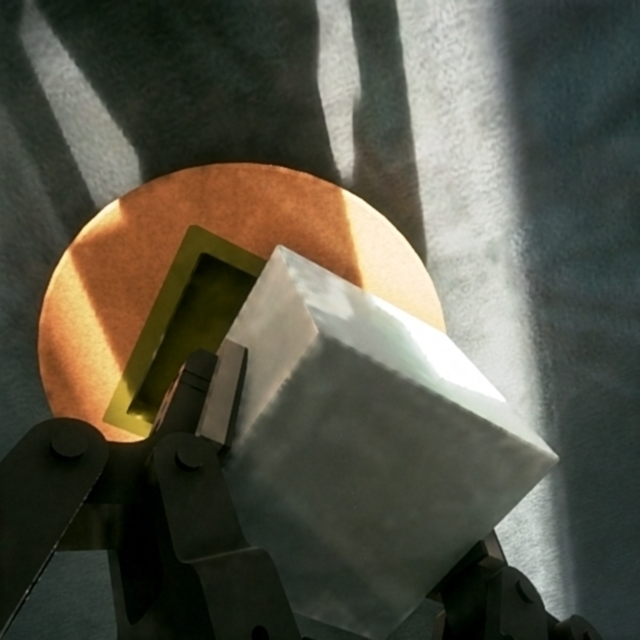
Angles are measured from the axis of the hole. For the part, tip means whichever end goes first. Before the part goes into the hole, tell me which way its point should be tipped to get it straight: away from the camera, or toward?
Away

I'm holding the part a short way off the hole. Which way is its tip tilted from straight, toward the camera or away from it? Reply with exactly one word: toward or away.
toward

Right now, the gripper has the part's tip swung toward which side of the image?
Left

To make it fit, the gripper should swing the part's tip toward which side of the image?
Right

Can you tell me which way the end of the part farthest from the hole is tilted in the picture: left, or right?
Right

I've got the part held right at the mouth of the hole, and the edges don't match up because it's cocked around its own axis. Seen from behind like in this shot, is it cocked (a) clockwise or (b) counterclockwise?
a

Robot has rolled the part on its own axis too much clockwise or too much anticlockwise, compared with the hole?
clockwise

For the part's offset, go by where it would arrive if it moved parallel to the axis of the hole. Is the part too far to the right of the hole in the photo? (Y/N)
Y

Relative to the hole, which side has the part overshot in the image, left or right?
Right

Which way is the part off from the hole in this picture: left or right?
right

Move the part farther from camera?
Yes
